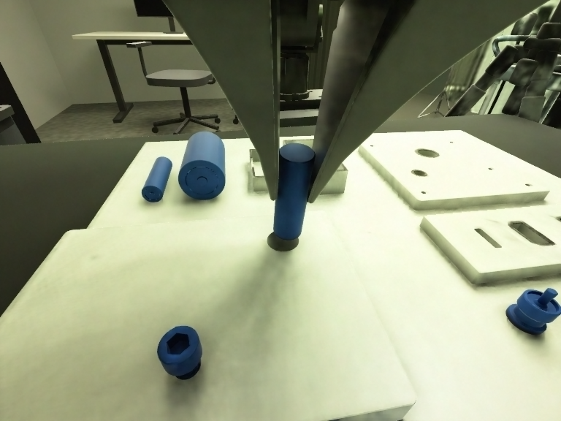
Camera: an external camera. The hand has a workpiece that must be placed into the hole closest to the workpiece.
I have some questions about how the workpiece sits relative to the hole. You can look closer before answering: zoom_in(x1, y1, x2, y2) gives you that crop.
zoom_in(200, 110, 370, 280)
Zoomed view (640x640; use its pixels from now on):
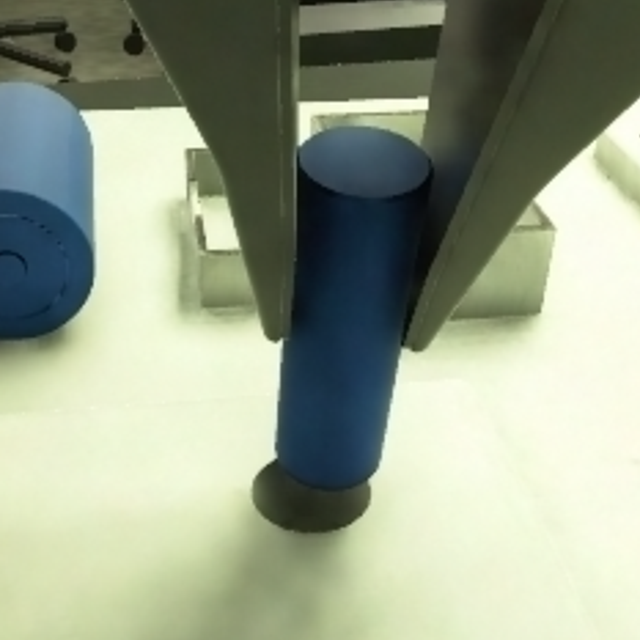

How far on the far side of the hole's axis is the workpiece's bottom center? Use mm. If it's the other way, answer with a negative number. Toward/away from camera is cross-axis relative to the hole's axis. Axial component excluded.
4

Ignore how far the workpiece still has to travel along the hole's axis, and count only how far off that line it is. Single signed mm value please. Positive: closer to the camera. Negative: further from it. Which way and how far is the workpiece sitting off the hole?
-4

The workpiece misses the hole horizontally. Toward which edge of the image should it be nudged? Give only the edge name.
left

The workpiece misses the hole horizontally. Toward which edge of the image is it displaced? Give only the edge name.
right

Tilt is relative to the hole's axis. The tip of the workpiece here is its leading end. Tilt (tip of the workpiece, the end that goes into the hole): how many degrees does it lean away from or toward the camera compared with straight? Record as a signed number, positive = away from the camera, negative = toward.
8°

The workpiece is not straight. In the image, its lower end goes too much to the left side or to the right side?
left

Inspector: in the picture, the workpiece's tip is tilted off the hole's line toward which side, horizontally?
Left

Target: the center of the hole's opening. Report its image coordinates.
(311, 490)

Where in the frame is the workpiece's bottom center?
(328, 451)

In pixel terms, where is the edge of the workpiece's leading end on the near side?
(326, 493)

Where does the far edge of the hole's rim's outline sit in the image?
(312, 451)

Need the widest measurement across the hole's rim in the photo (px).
119 px

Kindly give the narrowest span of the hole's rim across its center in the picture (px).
80 px

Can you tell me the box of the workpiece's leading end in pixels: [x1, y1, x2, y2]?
[275, 412, 381, 493]

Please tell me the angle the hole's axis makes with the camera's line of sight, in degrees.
48°

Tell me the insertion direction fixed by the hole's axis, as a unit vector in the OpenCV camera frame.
[-0.02, 0.81, 0.59]

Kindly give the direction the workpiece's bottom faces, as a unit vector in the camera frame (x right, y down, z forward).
[-0.06, 0.71, 0.70]

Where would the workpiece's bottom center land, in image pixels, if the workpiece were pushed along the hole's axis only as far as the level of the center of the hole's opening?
(327, 472)

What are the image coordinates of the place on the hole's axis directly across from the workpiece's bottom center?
(311, 468)
